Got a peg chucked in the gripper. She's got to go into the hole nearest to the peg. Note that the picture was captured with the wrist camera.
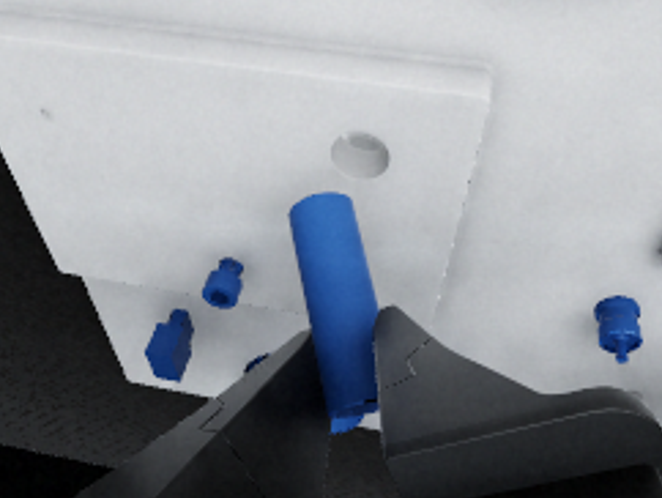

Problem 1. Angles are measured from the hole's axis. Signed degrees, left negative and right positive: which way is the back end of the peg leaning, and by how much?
+25°
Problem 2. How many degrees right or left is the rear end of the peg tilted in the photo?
25° right.
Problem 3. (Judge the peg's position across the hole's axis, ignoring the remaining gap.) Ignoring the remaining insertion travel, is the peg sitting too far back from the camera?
No.
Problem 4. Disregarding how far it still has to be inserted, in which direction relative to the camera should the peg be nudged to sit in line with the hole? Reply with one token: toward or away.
away
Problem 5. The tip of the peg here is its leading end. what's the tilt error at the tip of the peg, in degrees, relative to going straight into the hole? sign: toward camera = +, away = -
+14°
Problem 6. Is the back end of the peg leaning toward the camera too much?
No
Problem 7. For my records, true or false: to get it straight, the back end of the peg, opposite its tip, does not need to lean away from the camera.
True
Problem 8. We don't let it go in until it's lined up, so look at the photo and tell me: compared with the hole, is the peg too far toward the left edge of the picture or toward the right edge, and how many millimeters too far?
Toward the left edge, 6.4 mm
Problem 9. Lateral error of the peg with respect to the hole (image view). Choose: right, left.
Left
